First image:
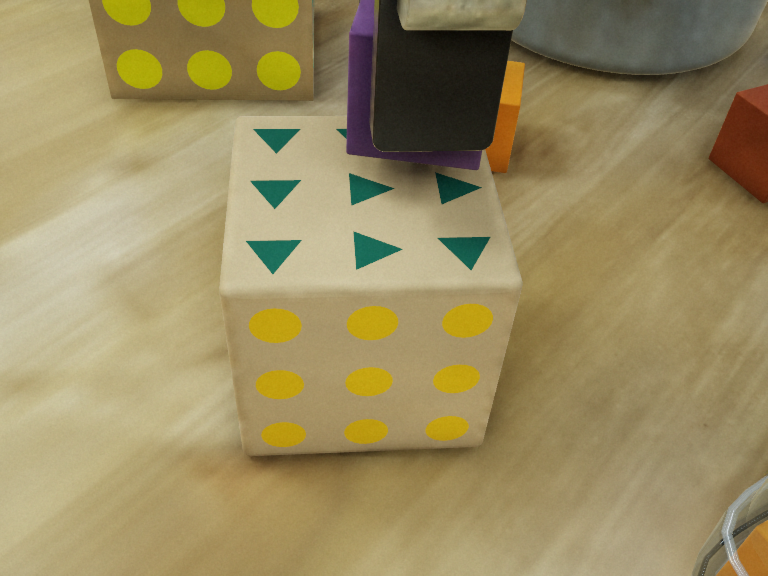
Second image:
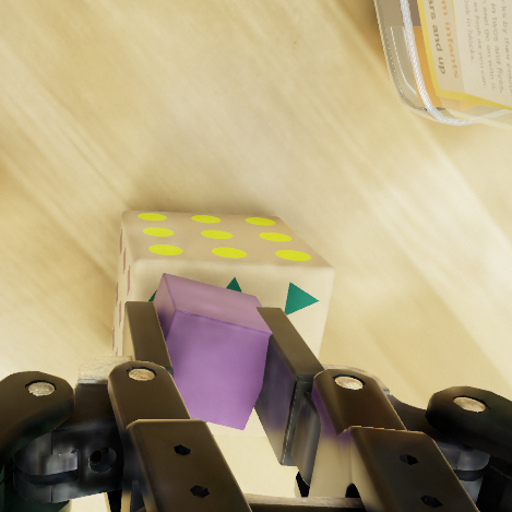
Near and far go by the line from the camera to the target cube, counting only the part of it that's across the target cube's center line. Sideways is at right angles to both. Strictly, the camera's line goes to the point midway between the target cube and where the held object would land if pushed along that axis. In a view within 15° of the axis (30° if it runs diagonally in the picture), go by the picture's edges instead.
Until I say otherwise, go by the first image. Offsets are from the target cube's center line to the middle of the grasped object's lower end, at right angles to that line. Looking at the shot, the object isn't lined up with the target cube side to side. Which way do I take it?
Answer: Left
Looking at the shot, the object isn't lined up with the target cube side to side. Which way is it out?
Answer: Right
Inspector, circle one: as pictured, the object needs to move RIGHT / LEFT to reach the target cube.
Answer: Left
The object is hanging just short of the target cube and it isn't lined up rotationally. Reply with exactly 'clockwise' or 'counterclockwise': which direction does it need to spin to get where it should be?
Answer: counterclockwise
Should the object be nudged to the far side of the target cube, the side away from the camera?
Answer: No
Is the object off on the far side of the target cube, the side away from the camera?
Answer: Yes
